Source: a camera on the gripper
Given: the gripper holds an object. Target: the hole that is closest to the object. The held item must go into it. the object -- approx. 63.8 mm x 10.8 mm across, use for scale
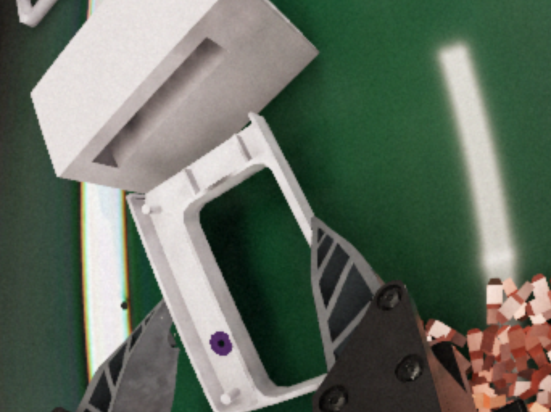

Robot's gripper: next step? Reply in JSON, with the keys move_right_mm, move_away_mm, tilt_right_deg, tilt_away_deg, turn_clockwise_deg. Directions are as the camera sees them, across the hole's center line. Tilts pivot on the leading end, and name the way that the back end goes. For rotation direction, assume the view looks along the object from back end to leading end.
{"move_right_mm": -1.2, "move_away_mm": -13.2, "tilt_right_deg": 7, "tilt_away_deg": -9, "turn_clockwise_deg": -1}
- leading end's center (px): (191, 159)
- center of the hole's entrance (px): (158, 108)
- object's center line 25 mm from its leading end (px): (216, 217)
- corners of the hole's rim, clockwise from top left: (206, 36), (230, 52), (119, 168), (91, 161)
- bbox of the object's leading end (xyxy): [125, 111, 263, 197]
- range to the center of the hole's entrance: 17.6 cm
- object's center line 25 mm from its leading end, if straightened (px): (222, 210)
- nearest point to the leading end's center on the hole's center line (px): (179, 145)
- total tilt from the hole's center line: 11.6°
